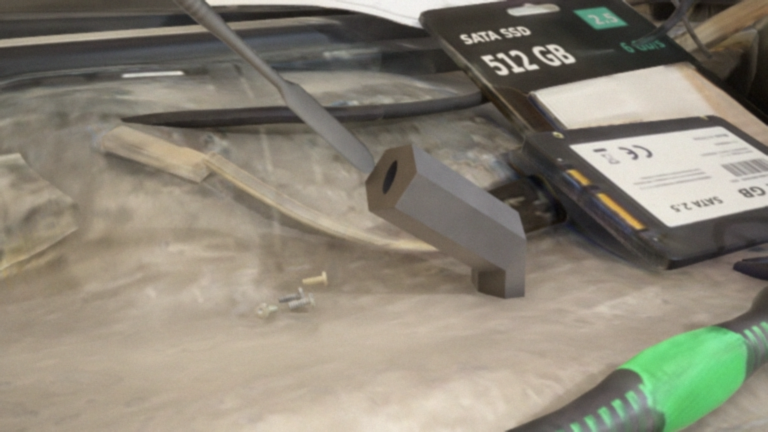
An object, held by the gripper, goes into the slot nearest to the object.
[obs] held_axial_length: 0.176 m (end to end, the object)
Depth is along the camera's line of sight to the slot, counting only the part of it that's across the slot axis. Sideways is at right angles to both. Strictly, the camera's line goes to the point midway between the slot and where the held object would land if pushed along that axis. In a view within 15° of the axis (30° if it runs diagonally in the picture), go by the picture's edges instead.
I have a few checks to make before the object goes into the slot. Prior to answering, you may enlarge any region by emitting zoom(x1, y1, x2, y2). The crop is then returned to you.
zoom(280, 50, 440, 210)
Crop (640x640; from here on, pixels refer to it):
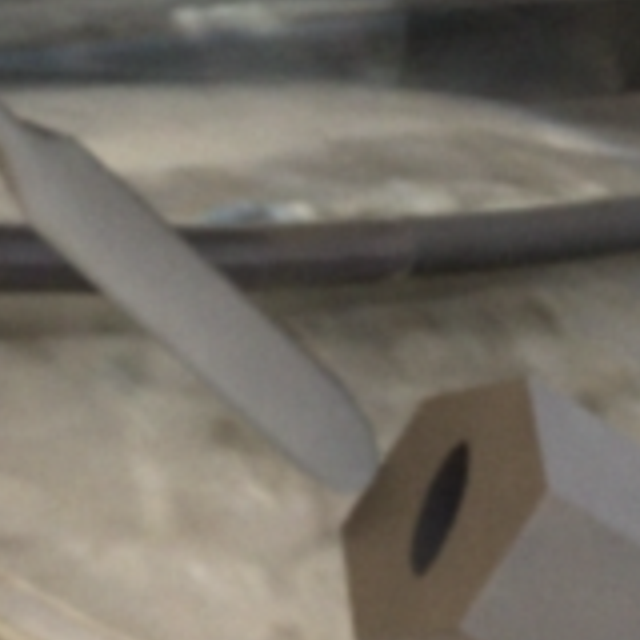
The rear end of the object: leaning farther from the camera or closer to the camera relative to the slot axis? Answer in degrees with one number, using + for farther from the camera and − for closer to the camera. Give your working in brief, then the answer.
If it were straight, the object would be seen about 58° from end-on
It's seen about 55° from end-on
Its rear end leans 58 - 55 = 3° closer to the camera, so its leading end points farther from the camera
=> -3
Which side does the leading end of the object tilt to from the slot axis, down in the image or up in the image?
Down
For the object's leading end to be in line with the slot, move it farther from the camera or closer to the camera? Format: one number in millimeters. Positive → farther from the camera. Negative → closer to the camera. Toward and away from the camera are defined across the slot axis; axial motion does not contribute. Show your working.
Leading end at (372, 474), slot at (440, 508)
Gap along the axis ≈ 2.2 mm
Pushed straight in, it lands at (400, 490)
Its miss has a component of 43.9 px farther from the camera
Scale that way ≈ 9.31 px/mm
Offset = 43.9 / 9.31 = 4.7 mm
=> -4.7
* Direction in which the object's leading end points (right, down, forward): [0.59, 0.51, 0.62]
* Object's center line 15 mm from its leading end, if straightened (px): (180, 358)
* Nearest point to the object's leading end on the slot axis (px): (412, 492)
